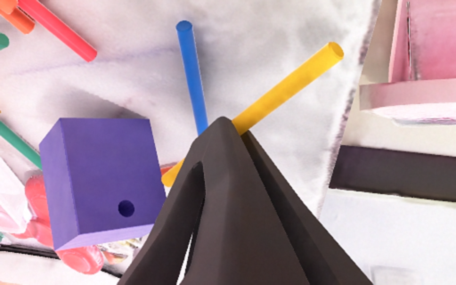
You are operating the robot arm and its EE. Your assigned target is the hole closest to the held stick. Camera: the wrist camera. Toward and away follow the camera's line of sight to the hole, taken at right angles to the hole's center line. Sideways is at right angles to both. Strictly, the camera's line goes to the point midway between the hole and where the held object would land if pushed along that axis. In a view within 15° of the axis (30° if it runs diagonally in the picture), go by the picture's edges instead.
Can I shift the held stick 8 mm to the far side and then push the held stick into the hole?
Not yet. That move goes the wrong way. Tilt the held stick's rear end 3.1 degrees toward the bottom of the picture and 3.8 degrees to the near side, pivoting on its leading end. Move the held stick 8 mm to the near side. Then push it straight in.
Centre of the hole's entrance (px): [126, 208]
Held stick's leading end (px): [167, 181]
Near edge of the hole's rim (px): [119, 212]
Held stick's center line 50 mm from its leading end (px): [264, 105]
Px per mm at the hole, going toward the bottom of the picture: 2.9
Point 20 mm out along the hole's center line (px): [153, 191]
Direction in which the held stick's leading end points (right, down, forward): [-0.59, 0.44, 0.68]
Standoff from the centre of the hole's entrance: 19 mm
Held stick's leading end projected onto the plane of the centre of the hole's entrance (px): [142, 197]
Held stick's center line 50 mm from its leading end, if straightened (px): [263, 118]
